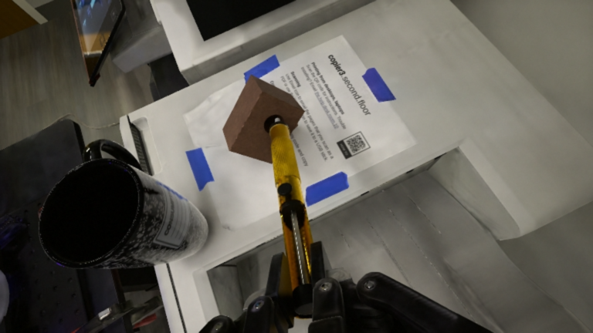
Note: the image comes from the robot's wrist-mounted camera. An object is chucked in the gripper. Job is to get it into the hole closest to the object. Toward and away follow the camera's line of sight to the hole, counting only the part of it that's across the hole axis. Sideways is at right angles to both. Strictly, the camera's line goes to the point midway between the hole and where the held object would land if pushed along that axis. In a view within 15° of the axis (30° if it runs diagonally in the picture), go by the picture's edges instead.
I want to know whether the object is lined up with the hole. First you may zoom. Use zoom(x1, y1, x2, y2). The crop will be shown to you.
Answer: zoom(250, 60, 350, 160)
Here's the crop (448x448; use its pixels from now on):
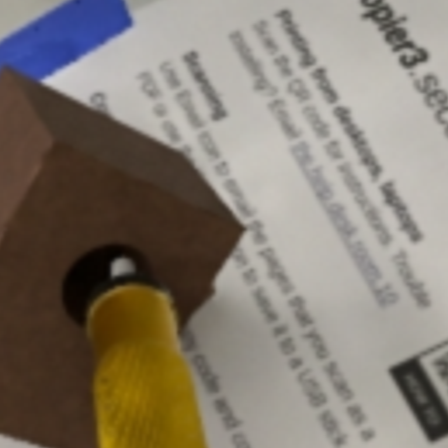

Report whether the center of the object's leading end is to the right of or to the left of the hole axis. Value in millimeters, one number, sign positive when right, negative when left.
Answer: 5

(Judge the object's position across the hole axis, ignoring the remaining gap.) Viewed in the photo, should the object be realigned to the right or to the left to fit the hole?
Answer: Left

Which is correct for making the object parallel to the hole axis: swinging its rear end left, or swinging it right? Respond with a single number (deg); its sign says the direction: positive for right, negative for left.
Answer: 12

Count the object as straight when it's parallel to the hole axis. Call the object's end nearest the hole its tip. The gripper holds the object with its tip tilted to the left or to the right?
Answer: The tip is tilted to the right.

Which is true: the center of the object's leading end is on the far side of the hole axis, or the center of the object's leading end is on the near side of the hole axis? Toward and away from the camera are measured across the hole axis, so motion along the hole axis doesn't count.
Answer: Near side

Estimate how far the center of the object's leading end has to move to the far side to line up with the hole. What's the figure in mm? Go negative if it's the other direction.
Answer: 4
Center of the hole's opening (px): (109, 288)
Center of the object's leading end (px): (122, 267)
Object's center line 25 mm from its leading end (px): (132, 327)
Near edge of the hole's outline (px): (86, 252)
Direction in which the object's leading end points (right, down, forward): [-0.14, -0.65, 0.75]
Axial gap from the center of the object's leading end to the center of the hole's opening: 1 mm
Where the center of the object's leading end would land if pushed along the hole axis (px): (121, 264)
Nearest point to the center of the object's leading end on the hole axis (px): (110, 290)
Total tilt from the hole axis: 12°
